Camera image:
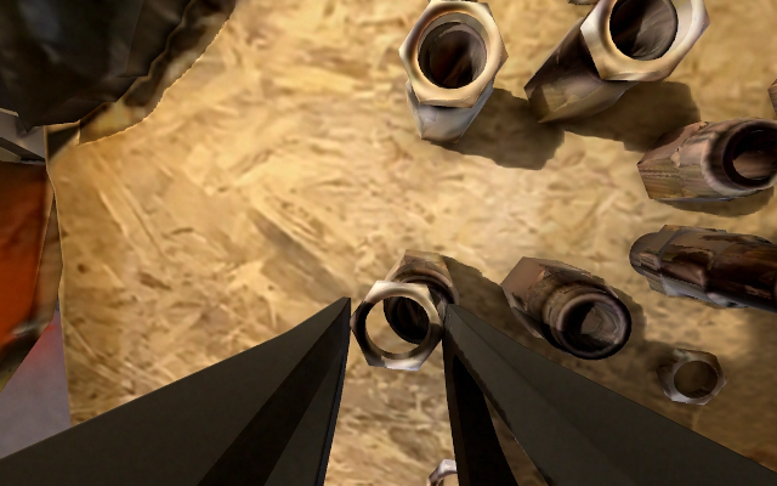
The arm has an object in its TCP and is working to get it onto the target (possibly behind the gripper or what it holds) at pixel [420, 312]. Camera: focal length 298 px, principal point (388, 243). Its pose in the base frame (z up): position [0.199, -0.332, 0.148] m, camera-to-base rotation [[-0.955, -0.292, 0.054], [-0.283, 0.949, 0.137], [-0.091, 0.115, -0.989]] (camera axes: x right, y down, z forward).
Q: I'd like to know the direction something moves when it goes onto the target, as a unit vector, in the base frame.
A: [0.00, 0.00, -1.00]

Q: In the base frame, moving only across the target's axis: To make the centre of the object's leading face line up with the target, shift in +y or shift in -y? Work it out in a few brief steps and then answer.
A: Move right ≈ 6.9 mm, along [-0.97, -0.24, 0.00]
Move away from the camera ≈ -3.0 mm, along [-0.24, 0.97, 0.00]
y: 6.9 × -0.24 + -3.0 × 0.97 = -4.6 mm
=> -y

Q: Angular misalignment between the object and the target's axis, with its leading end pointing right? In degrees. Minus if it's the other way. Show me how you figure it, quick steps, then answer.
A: Leading end at (397, 323)
10 mm back along its center line: (398, 336)
If it were straight, that would be at (395, 337)
The difference has a component of 3.2 px right
At about 3.71 px/mm, that's 3.2 / 3.71 = 0.9 mm
Its back end leans asin(0.9 / 10) = 5° that way, so its leading end points left
=> -5

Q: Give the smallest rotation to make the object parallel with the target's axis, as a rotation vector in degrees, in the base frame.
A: [-2, 5, 0]

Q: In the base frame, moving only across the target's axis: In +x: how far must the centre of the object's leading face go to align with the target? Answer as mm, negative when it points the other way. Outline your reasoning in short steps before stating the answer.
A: Move right ≈ 6.9 mm, along [-0.97, -0.24, 0.00]
Move away from the camera ≈ -3.0 mm, along [-0.24, 0.97, 0.00]
x: 6.9 × -0.97 + -3.0 × -0.24 = -6.0 mm
=> -6.0

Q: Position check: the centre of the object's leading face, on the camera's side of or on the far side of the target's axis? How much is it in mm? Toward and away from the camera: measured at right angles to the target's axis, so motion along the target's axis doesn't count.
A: 3.0 mm to the far side

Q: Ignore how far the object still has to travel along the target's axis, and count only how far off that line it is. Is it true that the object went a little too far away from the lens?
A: Yes

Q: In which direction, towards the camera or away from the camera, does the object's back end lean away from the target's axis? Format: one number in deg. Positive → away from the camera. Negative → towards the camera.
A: -1
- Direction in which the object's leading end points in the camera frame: [0.00, -0.10, 0.99]
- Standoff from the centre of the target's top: 2.8 mm
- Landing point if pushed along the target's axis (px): (398, 319)
